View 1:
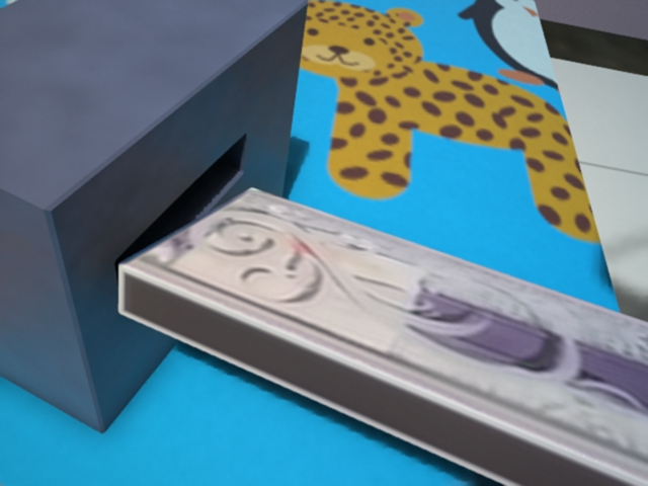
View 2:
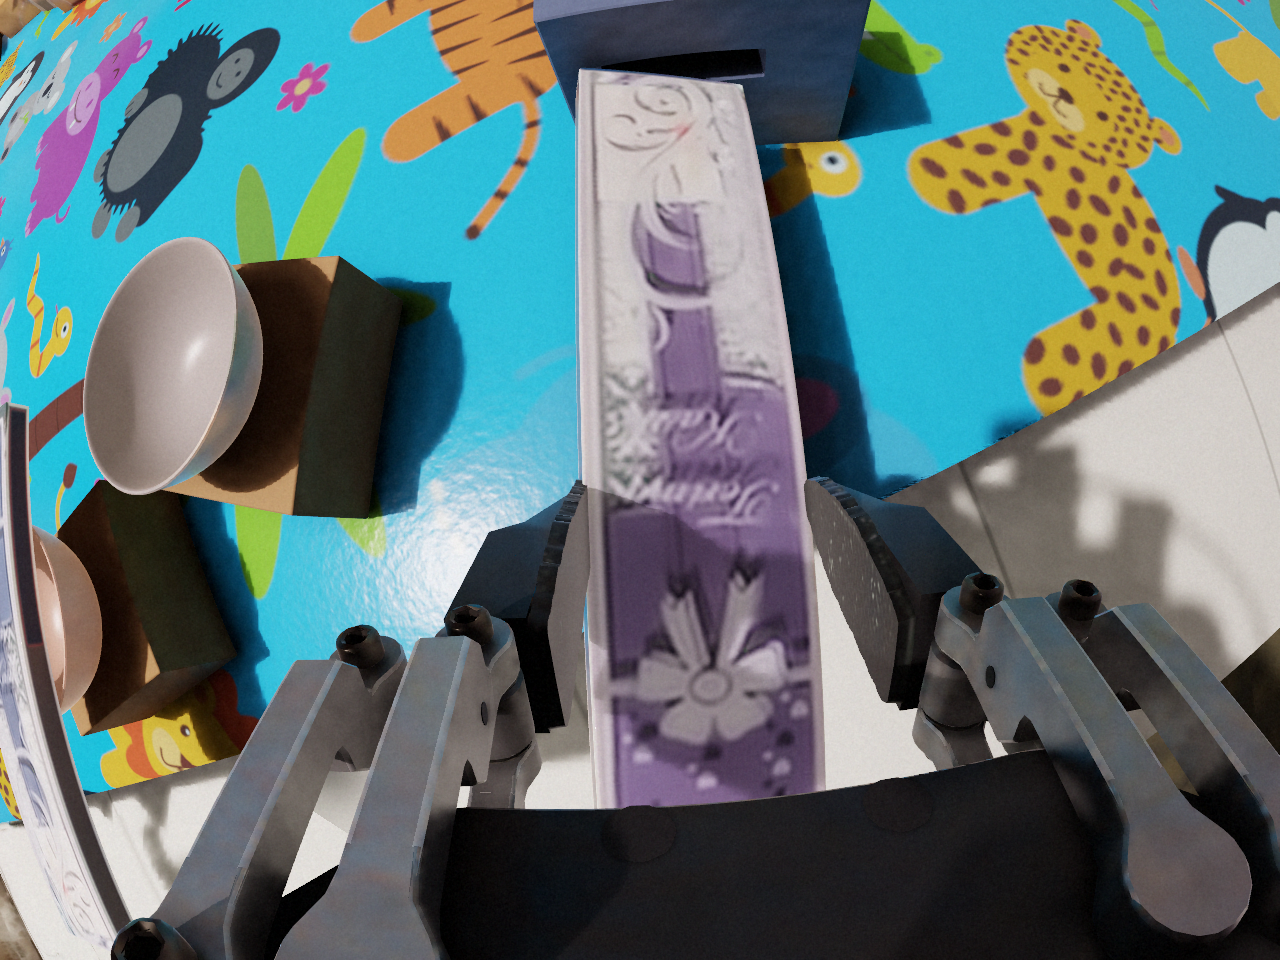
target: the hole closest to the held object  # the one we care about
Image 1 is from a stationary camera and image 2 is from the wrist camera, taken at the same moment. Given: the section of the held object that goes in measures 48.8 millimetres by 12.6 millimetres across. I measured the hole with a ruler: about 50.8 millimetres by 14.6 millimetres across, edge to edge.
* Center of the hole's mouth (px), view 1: (188, 210)
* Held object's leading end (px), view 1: (192, 241)
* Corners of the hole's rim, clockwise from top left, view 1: (113, 259), (246, 130), (243, 174), (120, 304)
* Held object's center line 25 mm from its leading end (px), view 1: (292, 280)
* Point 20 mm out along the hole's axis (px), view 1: (264, 245)
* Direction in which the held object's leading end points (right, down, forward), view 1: [-0.90, -0.32, 0.30]
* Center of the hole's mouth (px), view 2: (682, 69)
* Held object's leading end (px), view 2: (659, 87)
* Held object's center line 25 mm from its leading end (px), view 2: (665, 144)
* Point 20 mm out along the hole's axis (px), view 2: (689, 118)
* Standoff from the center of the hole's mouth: 6.1 mm
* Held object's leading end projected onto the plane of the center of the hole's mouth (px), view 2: (657, 73)
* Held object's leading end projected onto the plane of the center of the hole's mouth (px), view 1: (169, 230)
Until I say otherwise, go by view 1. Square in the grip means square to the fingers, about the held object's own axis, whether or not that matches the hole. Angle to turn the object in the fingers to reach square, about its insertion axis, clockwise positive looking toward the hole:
-13°
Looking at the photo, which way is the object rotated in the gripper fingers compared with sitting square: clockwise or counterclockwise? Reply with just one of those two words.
clockwise
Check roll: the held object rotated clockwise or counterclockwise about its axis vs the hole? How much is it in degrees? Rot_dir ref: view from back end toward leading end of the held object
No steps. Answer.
18 degrees clockwise
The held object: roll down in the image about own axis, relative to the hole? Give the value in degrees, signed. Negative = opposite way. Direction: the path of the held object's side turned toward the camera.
-18
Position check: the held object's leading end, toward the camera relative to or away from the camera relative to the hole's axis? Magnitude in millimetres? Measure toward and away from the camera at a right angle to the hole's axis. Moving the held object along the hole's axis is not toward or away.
4.6 mm toward
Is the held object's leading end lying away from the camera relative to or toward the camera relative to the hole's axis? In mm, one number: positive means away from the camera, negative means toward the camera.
-4.6
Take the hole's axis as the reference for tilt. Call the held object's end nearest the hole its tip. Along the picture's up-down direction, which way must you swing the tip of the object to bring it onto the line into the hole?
Upward
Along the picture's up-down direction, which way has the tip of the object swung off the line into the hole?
Downward
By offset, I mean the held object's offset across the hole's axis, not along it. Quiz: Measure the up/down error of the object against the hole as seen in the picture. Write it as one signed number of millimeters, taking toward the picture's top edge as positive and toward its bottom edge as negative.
-6.0 mm
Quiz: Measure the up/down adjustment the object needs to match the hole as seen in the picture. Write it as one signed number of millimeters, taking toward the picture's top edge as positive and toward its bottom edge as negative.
+6.0 mm
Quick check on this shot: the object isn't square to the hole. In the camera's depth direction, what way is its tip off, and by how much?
Away from the camera, 6°
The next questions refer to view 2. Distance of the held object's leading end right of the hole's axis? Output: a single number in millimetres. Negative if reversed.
-7.5
